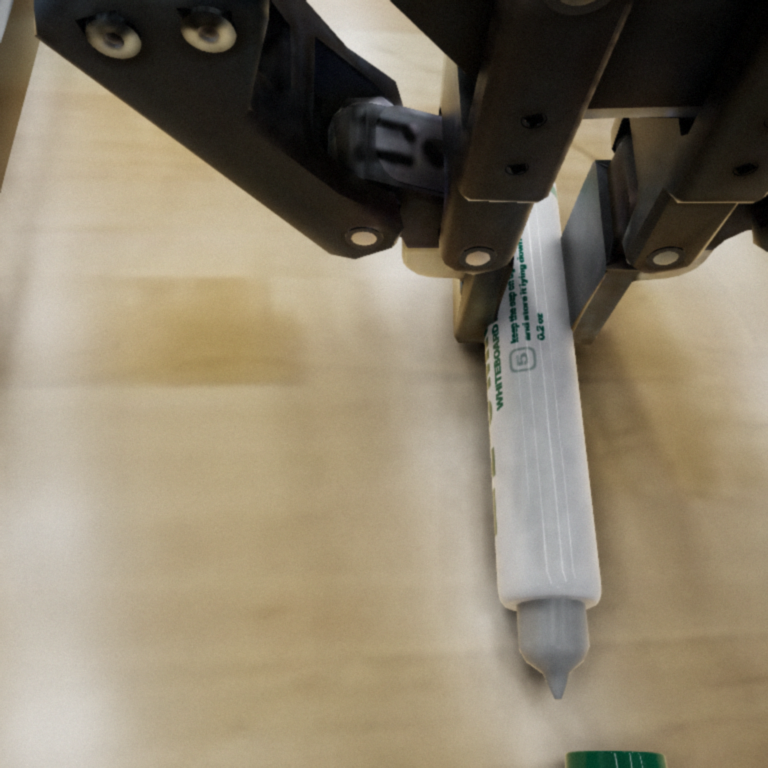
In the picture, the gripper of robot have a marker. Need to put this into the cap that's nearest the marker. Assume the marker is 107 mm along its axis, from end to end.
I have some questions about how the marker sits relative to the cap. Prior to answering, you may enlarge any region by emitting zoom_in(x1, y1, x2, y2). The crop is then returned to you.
zoom_in(410, 418, 760, 768)
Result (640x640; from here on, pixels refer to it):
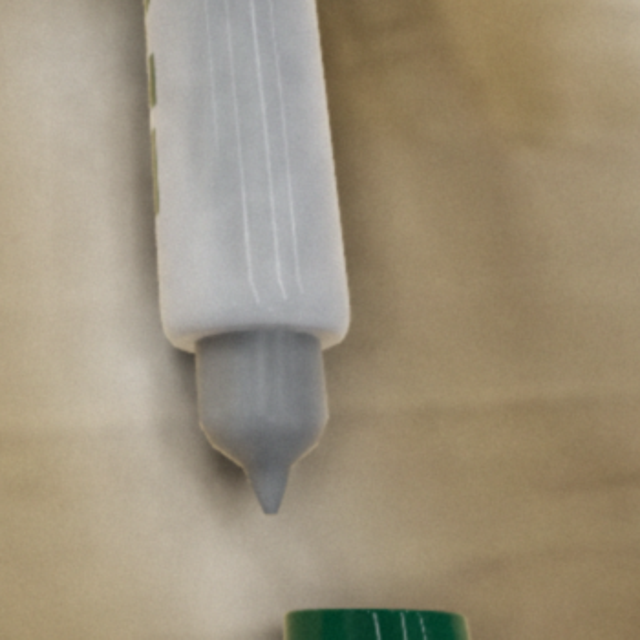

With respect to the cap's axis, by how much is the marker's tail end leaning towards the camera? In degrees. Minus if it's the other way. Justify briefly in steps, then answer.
Leading end at [270, 514]
30 mm back along its center line: [243, 188]
If it were straight, that would be at [246, 189]
The difference has a component of 1.3 px nearer to the camera
At about 3.14 px/mm, that's 1.3 / 3.14 = 0.4 mm
Its tail end leans asin(0.4 / 30) = 1° that way, so its leading end points further from the camera
Answer: 1
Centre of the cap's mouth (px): [373, 613]
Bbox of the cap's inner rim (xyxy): [292, 609, 456, 617]
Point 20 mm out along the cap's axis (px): [347, 373]
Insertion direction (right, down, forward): [-0.02, 0.88, -0.47]
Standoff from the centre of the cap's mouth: 7.8 mm
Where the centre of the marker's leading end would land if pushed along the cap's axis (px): [278, 611]
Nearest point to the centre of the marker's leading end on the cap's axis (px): [362, 515]
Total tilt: 1°
